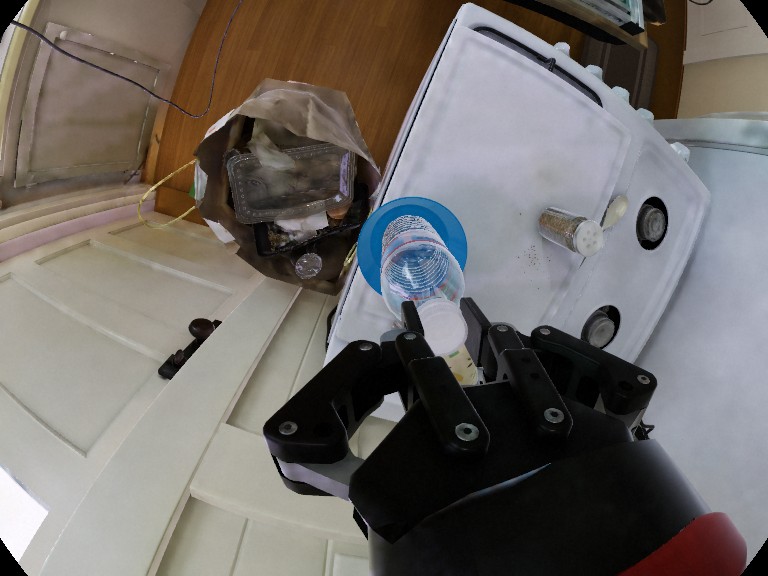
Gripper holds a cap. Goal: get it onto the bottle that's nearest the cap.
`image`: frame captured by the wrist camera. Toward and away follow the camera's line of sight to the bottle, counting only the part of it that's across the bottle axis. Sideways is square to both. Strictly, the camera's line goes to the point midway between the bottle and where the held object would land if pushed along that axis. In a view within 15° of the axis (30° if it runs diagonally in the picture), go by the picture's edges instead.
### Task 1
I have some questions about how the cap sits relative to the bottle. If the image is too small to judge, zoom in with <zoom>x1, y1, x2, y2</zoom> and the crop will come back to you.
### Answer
<zoom>380, 270, 500, 390</zoom>
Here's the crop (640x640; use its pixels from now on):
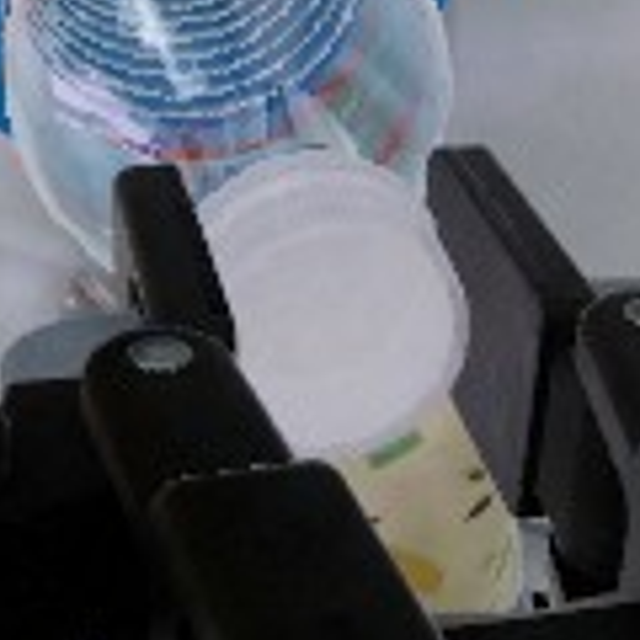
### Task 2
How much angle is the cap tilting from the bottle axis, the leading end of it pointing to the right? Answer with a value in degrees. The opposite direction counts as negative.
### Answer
-2
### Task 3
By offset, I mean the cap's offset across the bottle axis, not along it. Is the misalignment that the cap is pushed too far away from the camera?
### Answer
No
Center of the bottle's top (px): (278,237)
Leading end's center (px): (306,278)
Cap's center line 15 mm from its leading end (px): (336,351)
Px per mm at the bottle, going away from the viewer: 7.7
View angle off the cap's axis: 29°
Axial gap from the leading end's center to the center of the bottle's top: 0.0205 m
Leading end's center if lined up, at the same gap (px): (307,324)
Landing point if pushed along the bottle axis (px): (276,194)
